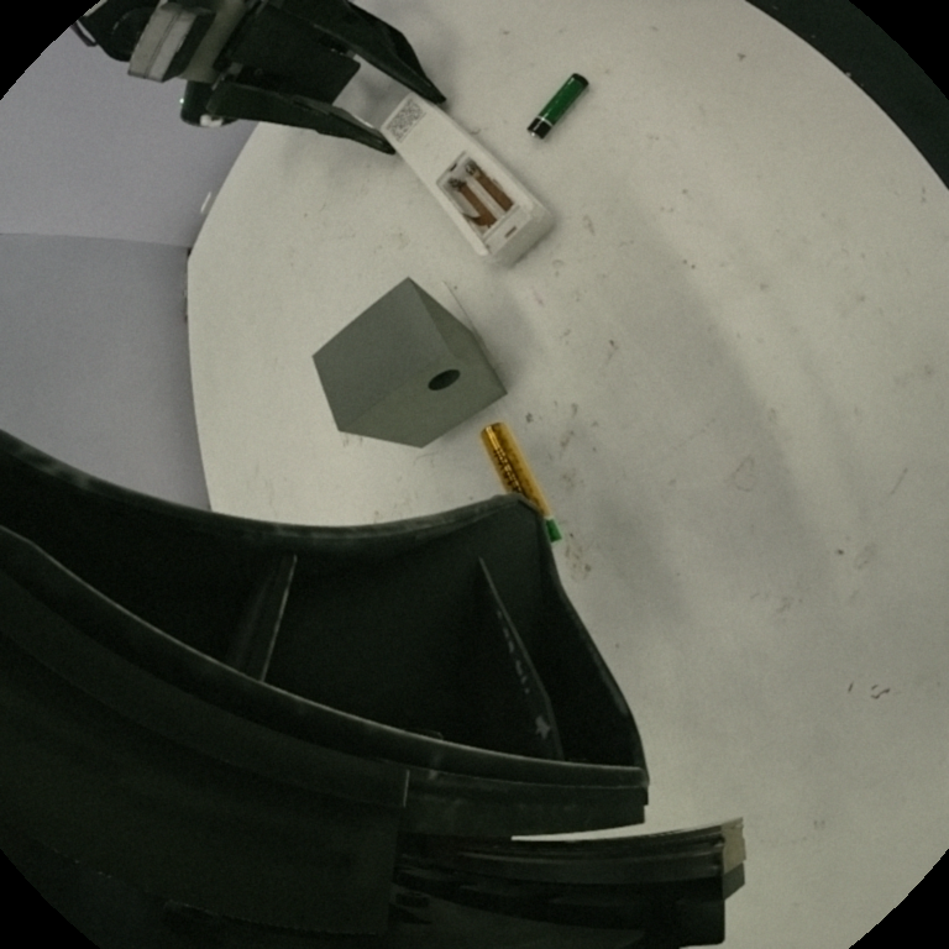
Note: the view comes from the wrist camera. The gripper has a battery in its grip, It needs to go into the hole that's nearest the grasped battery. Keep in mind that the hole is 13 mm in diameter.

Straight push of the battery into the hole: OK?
No. Tilt the battery's rear end 9 deg further from the camera, pivoting on its leading end. Move the battery 7 mm to the left and 5 mm further from the camera. Then guide it straight in.

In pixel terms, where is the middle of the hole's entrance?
(444, 380)

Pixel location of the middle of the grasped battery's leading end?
(492, 430)

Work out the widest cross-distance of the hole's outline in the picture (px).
35 px

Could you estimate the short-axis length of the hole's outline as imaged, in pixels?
15 px

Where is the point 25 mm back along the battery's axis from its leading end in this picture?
(524, 495)

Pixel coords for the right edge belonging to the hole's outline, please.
(460, 371)

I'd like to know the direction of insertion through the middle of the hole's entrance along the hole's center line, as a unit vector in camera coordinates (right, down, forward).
[-0.43, -0.87, 0.22]

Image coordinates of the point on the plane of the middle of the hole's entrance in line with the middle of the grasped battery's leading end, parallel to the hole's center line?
(458, 365)
